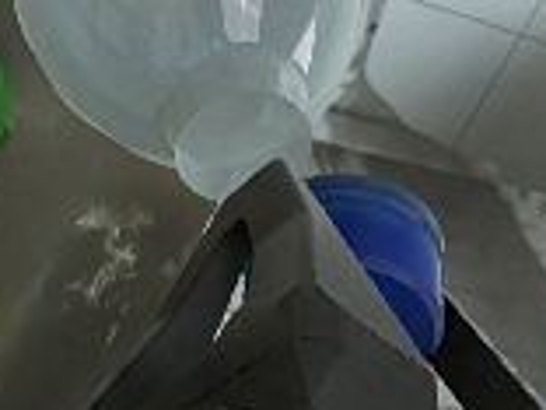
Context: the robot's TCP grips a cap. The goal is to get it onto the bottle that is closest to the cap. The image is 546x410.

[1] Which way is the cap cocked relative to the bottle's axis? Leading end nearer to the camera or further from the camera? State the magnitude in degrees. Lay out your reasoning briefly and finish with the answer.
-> Leading end at [343, 252]
10 mm back along its center line: [342, 291]
If it were straight, that would be at [358, 291]
The difference has a component of 3.1 px nearer to the camera
At about 3.99 px/mm, that's 3.1 / 3.99 = 0.8 mm
Its tail end leans asin(0.8 / 10) = 5° that way, so its leading end points further from the camera
So: 5 degrees further

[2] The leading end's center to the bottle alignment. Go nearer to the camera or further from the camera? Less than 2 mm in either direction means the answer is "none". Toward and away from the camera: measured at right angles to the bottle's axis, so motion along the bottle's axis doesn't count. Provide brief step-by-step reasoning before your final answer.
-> Leading end at [343, 252], bottle at [244, 149]
Gap along the axis ≈ 22.9 mm
Pushed straight on, it lands at [313, 172]
Its miss has a component of 44.2 px further from the camera
Scale that way ≈ 4.08 px/mm
Offset = 44.2 / 4.08 = 10.8 mm
So: Nearer

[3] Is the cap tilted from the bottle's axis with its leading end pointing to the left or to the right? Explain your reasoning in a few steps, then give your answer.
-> Leading end at [343, 252]
10 mm back along its center line: [342, 291]
If it were straight, that would be at [358, 291]
The difference has a component of 15.0 px to the left
At about 5.89 px/mm, that's 15.0 / 5.89 = 2.5 mm
Its tail end leans asin(2.5 / 10) = 14° that way, so its leading end points to the right
So: Right

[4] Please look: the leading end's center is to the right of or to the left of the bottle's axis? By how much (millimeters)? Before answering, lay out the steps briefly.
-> Leading end at [343, 252], bottle at [244, 149]
Gap along the axis ≈ 22.9 mm
Pushed straight on, it lands at [313, 172]
Its miss has a component of 58.1 px to the right
Scale that way ≈ 5.3 px/mm
Offset = 58.1 / 5.3 = 11.0 mm
So: 11.0 mm right
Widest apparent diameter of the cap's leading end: 199 px
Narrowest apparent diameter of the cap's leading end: 148 px
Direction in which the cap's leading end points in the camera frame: [0.04, -0.65, 0.76]
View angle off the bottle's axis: 38 degrees
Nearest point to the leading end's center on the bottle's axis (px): [268, 230]
